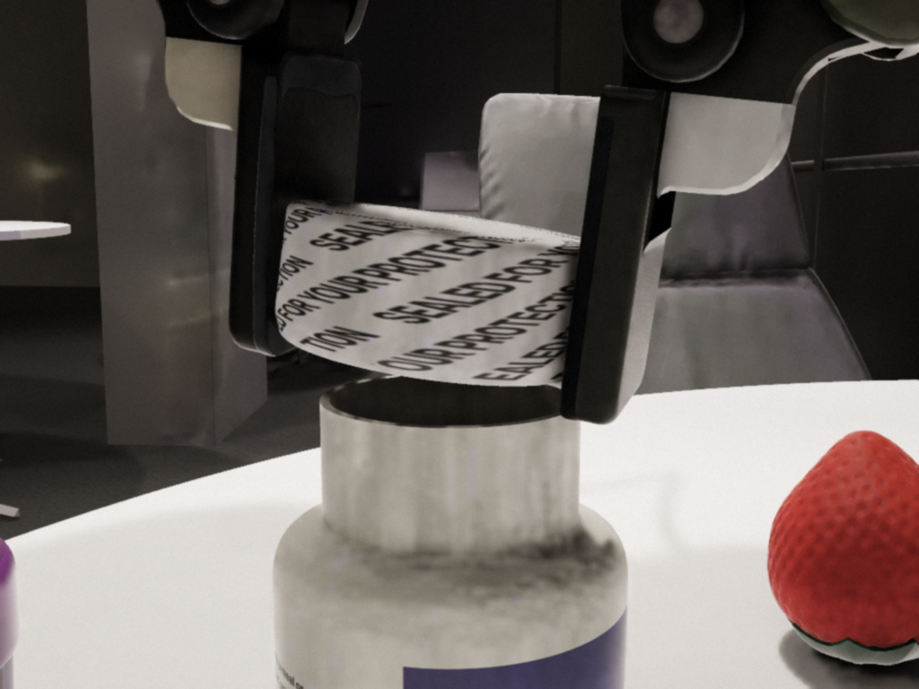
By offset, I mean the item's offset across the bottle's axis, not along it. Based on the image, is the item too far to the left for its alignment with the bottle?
Yes
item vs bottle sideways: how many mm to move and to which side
3 mm, right
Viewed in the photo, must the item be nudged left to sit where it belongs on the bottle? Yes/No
No
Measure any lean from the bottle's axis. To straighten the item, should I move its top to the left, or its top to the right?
Top to the left
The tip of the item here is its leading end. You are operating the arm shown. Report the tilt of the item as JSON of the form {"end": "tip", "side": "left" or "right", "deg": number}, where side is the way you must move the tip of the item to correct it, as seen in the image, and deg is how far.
{"end": "tip", "side": "right", "deg": 8}
